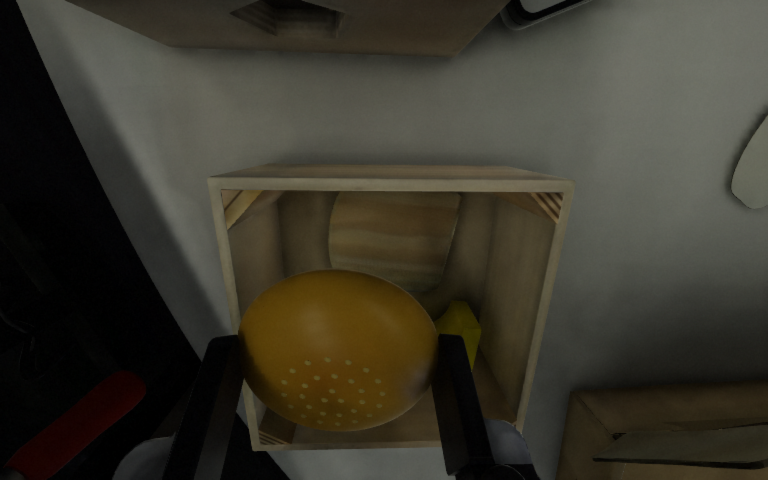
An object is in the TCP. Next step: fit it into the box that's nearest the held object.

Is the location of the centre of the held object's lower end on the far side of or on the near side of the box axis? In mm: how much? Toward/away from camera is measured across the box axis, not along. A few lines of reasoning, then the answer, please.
Leading end at (341,344), box at (390,335)
Gap along the axis ≈ 12.4 mm
Pushed straight in, it lands at (344,324)
Its miss has a component of 10.1 px to the near side
Scale that way ≈ 2.04 px/mm
Offset = 10.1 / 2.04 = 5.0 mm
Final answer: 5.0 mm to the near side
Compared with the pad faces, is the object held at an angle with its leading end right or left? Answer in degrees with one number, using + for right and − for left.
7
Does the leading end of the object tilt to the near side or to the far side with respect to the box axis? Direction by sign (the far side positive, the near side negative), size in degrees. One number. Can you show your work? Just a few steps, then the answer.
If it were straight, the object would be seen about 38° from end-on
It's seen about 47° from end-on
Its back end leans 47 - 38 = 9° to the far side, so its leading end points to the near side
Final answer: -9
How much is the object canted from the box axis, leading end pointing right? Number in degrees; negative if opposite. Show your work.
Leading end at (341,344)
20 mm back along its center line: (333,393)
If it were straight, that would be at (334,385)
The difference has a component of 1.7 px left
At about 3.2 px/mm, that's 1.7 / 3.2 = 0.5 mm
Its back end leans asin(0.5 / 20) = 1° that way, so its leading end points right
Final answer: 1
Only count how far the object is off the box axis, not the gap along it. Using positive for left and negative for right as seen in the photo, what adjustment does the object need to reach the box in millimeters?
-19.5 mm
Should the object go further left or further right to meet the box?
right
